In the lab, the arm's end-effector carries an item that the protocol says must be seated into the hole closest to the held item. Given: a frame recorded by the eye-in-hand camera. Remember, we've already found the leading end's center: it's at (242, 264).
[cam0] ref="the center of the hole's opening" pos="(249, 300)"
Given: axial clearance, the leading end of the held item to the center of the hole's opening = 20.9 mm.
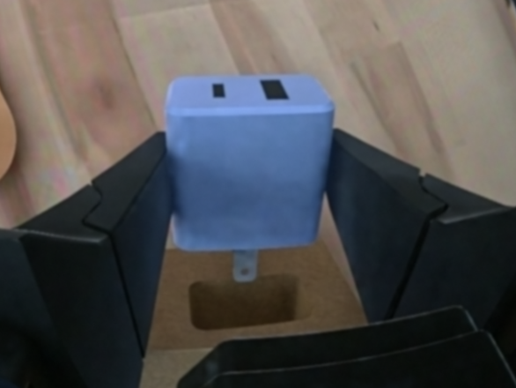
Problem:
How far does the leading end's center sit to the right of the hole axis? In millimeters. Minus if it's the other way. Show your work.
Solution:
Leading end at (242, 264), hole at (249, 300)
Gap along the axis ≈ 20.9 mm
Pushed straight in, it lands at (240, 311)
Its miss has a component of 8.1 px to the left
Scale that way ≈ 3.04 px/mm
Offset = 8.1 / 3.04 = 2.7 mm
Final answer: -2.7
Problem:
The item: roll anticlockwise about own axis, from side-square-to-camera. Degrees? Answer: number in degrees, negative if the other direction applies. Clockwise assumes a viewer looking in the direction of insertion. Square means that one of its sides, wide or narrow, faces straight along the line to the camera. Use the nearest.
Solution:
6
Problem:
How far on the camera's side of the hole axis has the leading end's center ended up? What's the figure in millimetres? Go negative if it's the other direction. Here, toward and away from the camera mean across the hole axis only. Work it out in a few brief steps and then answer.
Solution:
Leading end at (242, 264), hole at (249, 300)
Gap along the axis ≈ 20.9 mm
Pushed straight in, it lands at (240, 311)
Its miss has a component of 11.6 px nearer to the camera
Scale that way ≈ 2.04 px/mm
Offset = 11.6 / 2.04 = 5.7 mm
Final answer: 5.7
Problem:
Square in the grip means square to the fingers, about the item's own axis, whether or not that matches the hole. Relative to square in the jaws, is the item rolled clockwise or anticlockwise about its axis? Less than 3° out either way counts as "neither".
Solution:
neither
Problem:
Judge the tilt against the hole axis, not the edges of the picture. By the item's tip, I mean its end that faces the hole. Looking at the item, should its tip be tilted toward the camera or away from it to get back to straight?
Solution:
toward
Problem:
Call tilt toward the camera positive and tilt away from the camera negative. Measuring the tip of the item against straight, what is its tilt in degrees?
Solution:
-6°
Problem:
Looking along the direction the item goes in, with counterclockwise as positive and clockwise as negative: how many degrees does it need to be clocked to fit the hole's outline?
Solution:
4°
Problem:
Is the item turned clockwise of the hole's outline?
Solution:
Yes.
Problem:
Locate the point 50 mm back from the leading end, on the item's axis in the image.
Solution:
(247, 114)
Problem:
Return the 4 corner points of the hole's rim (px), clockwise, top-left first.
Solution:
(187, 281), (297, 271), (316, 317), (191, 331)
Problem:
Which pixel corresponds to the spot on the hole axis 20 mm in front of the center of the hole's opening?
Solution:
(251, 256)
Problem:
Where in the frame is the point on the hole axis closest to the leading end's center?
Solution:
(251, 253)
